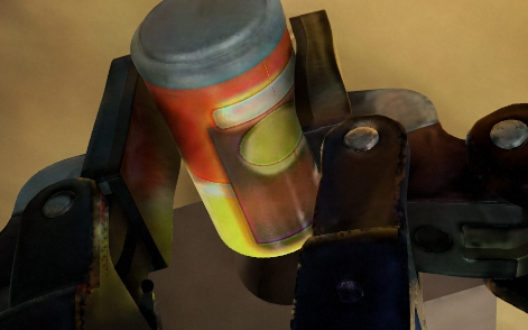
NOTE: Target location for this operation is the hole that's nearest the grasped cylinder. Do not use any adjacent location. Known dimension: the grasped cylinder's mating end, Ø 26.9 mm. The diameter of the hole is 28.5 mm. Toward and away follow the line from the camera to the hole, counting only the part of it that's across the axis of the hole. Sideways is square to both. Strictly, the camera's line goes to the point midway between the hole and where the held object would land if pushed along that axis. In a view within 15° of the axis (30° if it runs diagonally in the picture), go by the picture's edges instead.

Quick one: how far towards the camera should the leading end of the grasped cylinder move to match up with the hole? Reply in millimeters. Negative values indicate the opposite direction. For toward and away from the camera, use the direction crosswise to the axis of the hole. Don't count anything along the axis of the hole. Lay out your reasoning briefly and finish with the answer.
Leading end at [277, 210], hole at [293, 248]
Gap along the axis ≈ 17.3 mm
Pushed straight in, it lands at [293, 246]
Its miss has a component of 1.5 px away from the camera
Scale that way ≈ 3.71 px/mm
Offset = 1.5 / 3.71 = 0.4 mm
Answer: 0.4
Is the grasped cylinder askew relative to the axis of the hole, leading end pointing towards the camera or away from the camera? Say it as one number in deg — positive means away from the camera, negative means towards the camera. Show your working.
Leading end at [277, 210]
50 mm back along its center line: [202, 18]
If it were straight, that would be at [206, 56]
The difference has a component of 40.7 px away from the camera
At about 4.19 px/mm, that's 40.7 / 4.19 = 9.7 mm
Its tail end leans asin(9.7 / 50) = 11° that way, so its leading end points towards the camera
Answer: -11
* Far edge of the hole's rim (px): [272, 202]
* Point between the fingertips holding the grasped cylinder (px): [232, 76]
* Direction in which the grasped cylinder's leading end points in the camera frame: [0.23, 0.69, 0.69]
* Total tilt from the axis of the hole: 11 degrees
